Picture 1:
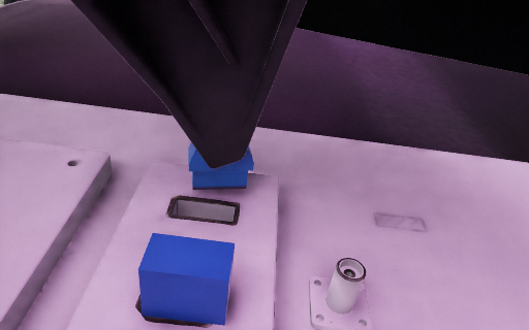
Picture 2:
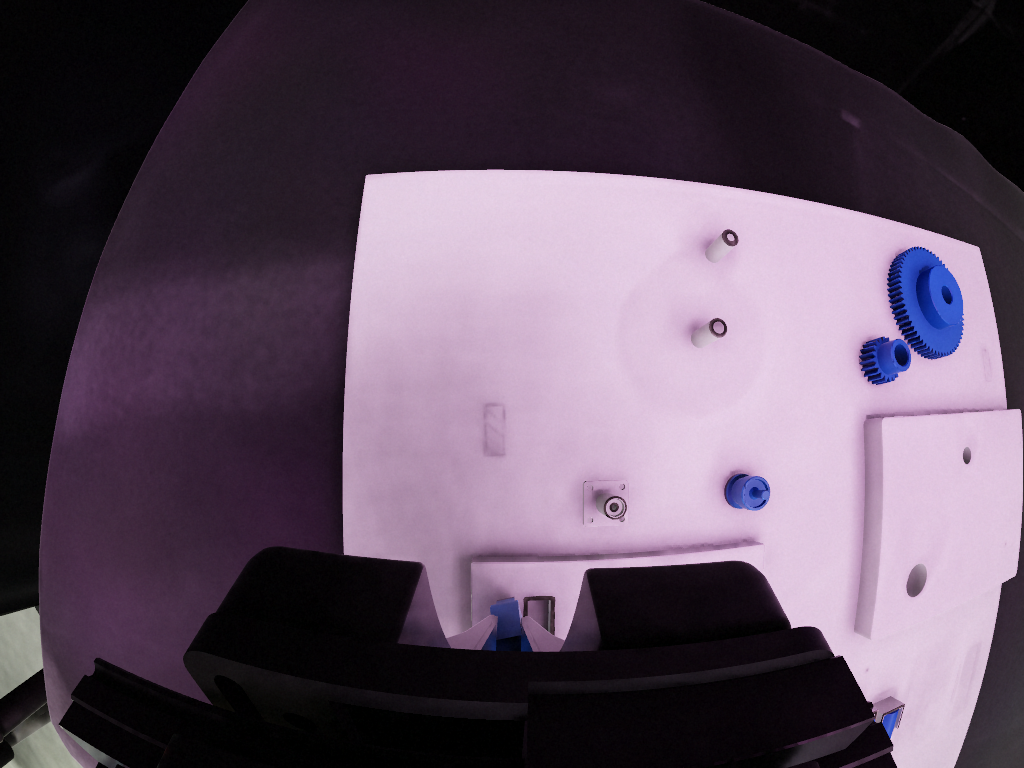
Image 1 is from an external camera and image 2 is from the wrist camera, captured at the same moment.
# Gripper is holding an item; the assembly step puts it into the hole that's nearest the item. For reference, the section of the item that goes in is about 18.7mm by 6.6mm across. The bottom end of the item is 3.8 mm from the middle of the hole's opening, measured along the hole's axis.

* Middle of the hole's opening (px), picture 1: [204, 209]
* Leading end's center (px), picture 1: [219, 183]
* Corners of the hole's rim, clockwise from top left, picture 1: [176, 197], [235, 205], [233, 222], [170, 214]
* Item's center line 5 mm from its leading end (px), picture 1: [219, 172]
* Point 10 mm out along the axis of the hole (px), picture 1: [205, 186]
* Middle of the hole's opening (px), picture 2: [539, 625]
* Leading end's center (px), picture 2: [511, 621]
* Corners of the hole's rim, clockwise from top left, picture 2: [527, 600], [551, 599], [550, 649], [527, 650]
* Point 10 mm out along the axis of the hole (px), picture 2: [541, 635]
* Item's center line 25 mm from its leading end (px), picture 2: [511, 649]
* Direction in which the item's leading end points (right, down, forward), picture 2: [0.00, 0.14, 0.99]
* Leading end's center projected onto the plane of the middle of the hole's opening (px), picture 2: [511, 617]
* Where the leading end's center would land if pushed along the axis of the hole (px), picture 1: [218, 192]
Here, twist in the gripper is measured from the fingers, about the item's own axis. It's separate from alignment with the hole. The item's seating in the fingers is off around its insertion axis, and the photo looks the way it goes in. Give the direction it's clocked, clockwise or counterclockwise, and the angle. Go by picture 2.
counterclockwise, 15°
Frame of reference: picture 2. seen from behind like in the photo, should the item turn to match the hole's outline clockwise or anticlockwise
clockwise
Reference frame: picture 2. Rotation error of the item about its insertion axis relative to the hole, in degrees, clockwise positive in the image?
-14
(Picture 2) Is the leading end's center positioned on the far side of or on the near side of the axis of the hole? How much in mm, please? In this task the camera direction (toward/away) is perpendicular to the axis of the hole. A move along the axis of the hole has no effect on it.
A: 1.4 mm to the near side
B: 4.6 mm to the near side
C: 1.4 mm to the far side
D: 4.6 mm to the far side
B
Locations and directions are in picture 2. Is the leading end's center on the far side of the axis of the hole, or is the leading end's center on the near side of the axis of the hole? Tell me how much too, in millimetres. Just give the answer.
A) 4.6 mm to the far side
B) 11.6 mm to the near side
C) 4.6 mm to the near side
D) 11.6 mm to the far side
C
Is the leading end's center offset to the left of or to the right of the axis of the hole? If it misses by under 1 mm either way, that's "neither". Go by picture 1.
Right
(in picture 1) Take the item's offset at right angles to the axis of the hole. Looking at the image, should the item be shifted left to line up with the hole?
Yes
